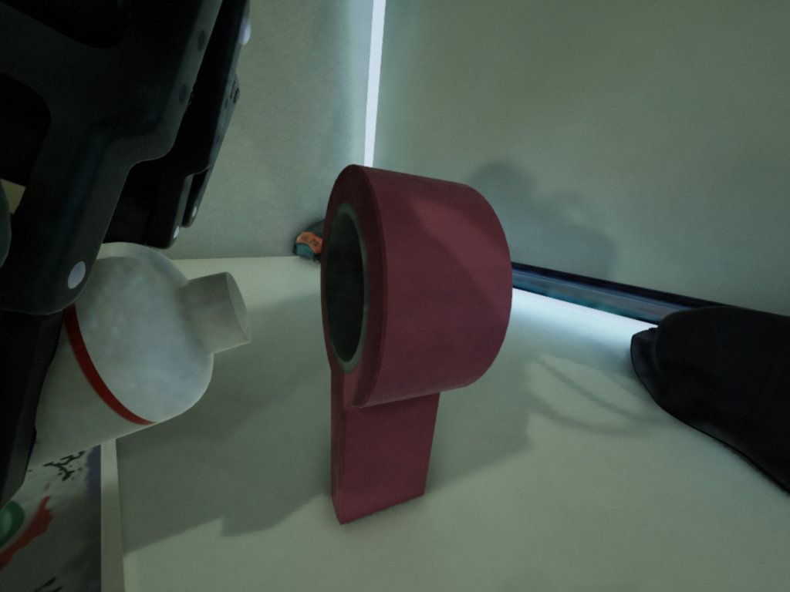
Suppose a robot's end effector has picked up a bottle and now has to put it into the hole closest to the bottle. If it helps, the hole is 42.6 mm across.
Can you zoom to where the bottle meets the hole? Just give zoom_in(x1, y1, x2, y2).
zoom_in(0, 40, 480, 520)
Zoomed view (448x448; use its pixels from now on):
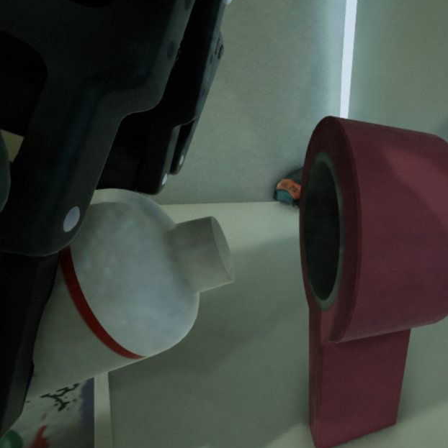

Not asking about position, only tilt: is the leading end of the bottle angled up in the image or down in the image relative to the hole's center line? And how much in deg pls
Up, 15°

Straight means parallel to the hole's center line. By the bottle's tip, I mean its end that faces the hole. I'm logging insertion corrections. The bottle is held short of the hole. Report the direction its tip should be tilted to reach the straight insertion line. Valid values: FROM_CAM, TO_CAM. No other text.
FROM_CAM

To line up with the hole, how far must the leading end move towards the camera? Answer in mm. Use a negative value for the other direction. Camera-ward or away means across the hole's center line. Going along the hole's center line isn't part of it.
1.1

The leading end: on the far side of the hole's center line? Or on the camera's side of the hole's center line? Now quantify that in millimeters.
Far side, 1.1 mm
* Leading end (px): x=224, y=248
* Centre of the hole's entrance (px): x=318, y=231
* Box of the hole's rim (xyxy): [304, 161, 339, 299]
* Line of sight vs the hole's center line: 76°
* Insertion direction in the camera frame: [0.91, -0.02, 0.42]
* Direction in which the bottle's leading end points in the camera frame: [0.90, -0.28, 0.33]
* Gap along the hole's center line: 26.1 mm
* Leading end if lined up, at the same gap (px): x=223, y=232
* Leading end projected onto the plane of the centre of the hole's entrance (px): x=317, y=245
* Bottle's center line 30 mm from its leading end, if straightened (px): x=75, y=254
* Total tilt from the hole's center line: 15°
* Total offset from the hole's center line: 4.7 mm
